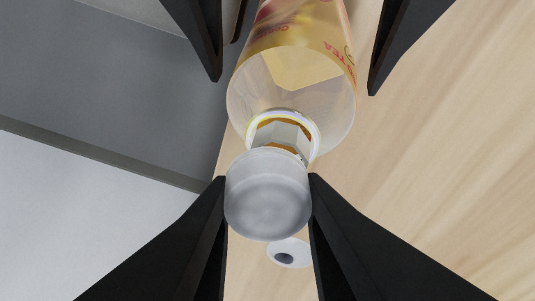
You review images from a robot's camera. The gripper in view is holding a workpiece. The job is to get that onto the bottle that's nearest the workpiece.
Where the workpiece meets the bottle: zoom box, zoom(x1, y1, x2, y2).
zoom(210, 130, 330, 250)
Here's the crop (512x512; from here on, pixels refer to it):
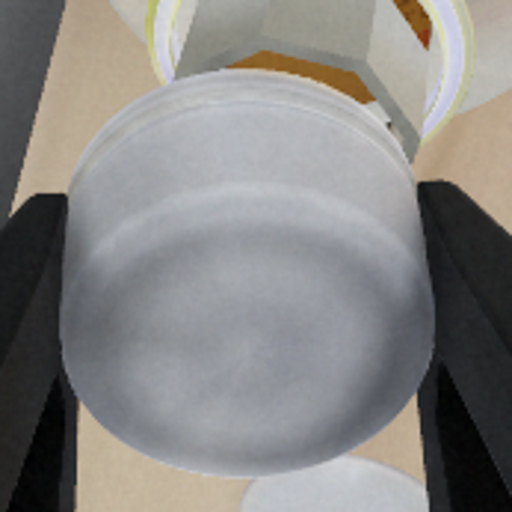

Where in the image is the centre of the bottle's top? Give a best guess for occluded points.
(286, 146)

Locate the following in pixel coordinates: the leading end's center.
(242, 221)

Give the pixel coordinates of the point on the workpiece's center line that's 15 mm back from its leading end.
(248, 342)

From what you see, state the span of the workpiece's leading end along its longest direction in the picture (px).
355 px

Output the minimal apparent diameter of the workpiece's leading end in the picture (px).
285 px

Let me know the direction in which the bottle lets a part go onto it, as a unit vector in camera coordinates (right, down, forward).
[0.16, -0.60, 0.79]

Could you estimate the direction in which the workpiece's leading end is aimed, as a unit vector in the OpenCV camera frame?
[-0.03, -0.53, 0.85]

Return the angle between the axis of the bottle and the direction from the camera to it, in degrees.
40 degrees

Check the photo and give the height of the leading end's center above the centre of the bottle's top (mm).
9.5 mm

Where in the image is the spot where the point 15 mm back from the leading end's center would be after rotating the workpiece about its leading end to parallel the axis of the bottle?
(210, 354)

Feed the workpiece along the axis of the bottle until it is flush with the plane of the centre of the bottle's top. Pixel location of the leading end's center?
(259, 149)

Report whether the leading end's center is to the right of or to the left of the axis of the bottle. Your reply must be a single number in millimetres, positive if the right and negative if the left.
-2.3

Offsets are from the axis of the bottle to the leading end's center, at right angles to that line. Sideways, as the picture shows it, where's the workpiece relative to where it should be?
Too far left

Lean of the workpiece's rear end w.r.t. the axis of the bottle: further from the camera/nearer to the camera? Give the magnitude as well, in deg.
Nearer, 7 degrees

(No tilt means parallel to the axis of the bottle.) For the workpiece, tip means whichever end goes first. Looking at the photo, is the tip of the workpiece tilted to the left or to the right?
To the left.

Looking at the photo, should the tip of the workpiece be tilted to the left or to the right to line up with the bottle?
To the right.

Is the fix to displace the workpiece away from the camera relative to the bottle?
No
